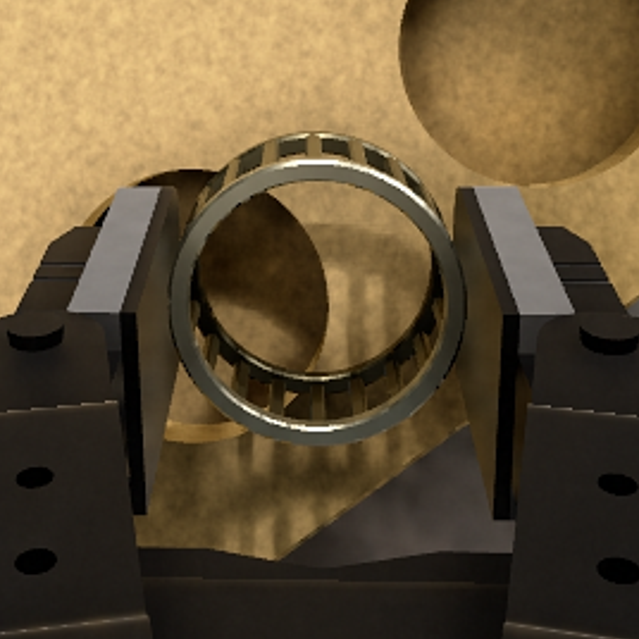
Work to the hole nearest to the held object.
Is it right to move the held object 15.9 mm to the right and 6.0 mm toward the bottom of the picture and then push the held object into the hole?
No. That move goes the wrong way. Tilt the held object's tail end 11° toward the top of the picture, pivoting on its leading end. Shift the held object 15.9 mm to the left and 6.0 mm toward the bottom of the picture. Then slide it straight in.
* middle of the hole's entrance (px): [191, 305]
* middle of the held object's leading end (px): [315, 262]
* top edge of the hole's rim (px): [191, 168]
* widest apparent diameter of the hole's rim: 274 px
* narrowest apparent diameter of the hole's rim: 269 px
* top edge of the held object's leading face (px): [315, 130]
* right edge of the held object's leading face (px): [450, 262]
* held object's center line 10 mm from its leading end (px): [315, 286]
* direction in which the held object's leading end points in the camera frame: [0.06, -0.19, 0.98]
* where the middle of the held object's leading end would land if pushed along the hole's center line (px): [315, 259]
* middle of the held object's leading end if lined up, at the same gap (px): [188, 309]
